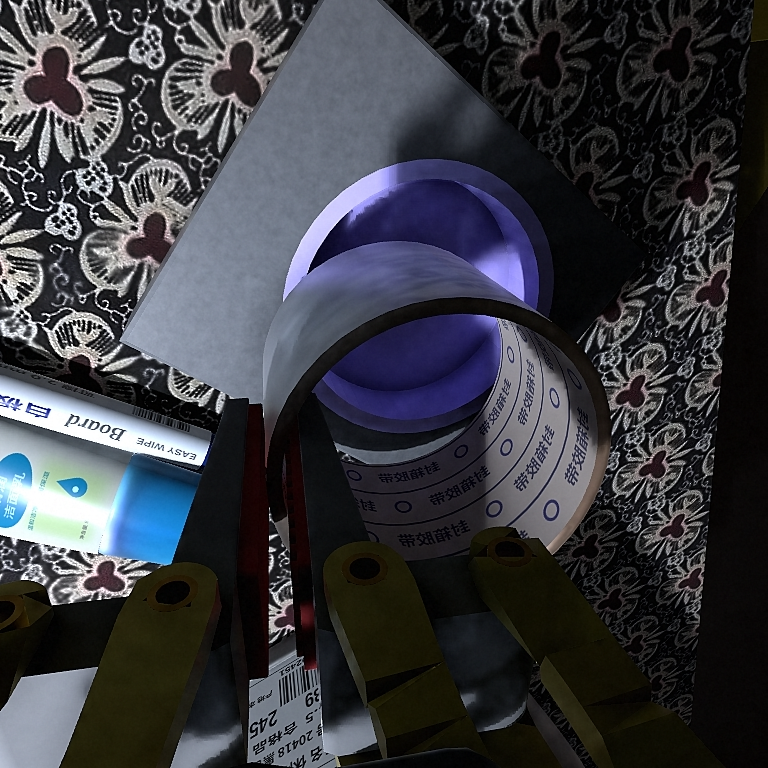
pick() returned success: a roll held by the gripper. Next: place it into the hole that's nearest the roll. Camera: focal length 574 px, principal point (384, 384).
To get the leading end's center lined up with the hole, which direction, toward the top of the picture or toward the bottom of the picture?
up

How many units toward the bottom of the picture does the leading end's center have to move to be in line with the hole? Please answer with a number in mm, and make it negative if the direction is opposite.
-15

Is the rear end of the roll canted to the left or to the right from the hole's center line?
left

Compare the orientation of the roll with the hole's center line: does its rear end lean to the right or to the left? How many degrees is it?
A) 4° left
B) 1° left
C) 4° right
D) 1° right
A

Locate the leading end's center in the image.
(391, 366)

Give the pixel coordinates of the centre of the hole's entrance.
(425, 310)

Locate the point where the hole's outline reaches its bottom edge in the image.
(421, 418)

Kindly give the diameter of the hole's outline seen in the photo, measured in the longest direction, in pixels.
252 px

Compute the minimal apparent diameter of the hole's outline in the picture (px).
224 px

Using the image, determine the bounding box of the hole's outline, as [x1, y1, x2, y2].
[300, 178, 538, 419]

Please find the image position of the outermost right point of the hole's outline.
(538, 300)

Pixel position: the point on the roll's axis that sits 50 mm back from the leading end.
(432, 447)

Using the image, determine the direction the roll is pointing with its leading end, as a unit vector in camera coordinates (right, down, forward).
[-0.19, -0.41, 0.89]

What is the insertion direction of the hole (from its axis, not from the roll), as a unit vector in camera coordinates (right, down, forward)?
[-0.25, -0.42, 0.87]

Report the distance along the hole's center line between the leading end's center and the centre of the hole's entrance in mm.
8 mm

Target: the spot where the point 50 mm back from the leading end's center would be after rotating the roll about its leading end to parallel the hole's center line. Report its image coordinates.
(445, 449)

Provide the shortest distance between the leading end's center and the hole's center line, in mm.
20 mm
